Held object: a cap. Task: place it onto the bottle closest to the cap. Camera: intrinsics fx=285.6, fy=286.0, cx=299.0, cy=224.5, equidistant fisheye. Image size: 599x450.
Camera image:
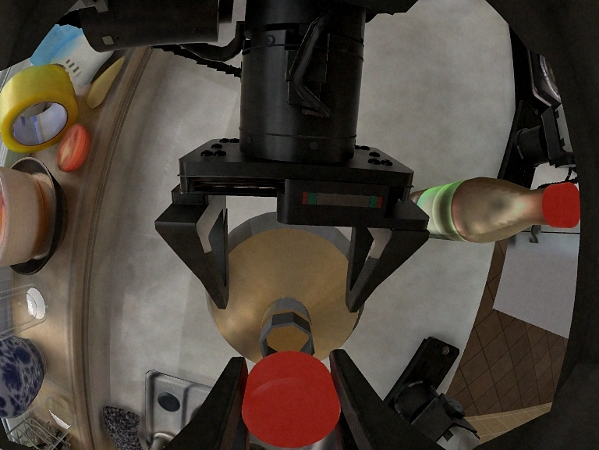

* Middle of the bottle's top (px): (287, 347)
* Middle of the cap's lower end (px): (289, 385)
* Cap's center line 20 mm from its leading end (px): (291, 417)
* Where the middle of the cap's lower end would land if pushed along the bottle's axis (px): (288, 352)
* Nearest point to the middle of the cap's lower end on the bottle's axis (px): (288, 379)
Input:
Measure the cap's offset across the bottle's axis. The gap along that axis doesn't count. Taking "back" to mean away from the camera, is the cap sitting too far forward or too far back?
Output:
too far back
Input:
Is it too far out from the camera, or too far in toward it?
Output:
Too far out from the camera, 2.5 mm.
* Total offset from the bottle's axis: 2.5 mm
